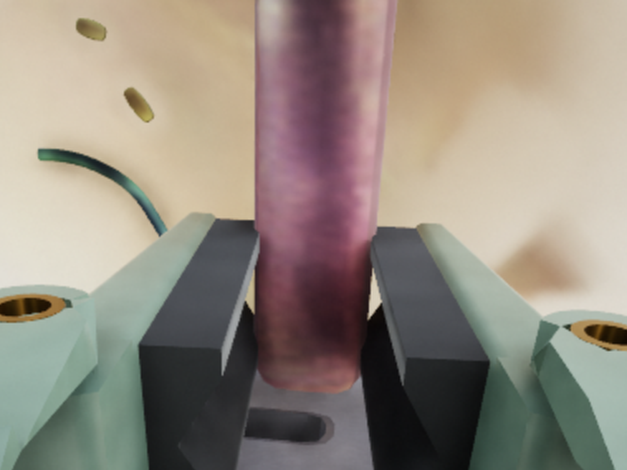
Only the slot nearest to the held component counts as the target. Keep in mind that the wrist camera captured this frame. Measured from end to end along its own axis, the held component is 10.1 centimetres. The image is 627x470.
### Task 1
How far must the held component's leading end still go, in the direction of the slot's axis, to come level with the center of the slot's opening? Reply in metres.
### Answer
0.0080 m
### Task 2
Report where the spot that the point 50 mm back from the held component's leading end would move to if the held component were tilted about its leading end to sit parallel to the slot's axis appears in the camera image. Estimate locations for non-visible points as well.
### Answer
(349, 62)
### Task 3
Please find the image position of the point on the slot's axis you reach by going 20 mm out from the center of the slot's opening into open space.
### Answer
(281, 320)
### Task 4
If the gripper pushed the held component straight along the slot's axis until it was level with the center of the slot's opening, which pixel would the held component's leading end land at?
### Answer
(306, 426)
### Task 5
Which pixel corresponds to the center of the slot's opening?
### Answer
(272, 424)
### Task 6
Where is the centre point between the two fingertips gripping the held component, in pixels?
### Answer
(312, 291)
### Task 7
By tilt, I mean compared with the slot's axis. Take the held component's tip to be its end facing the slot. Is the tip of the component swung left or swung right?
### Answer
It's swung right.
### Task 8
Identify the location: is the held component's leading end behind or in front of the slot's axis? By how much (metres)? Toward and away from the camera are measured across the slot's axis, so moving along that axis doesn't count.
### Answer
behind, 0.0005 m
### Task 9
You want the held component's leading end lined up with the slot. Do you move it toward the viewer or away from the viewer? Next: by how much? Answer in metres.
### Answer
toward, 0.0005 m
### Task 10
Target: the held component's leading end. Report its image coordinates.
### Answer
(311, 387)
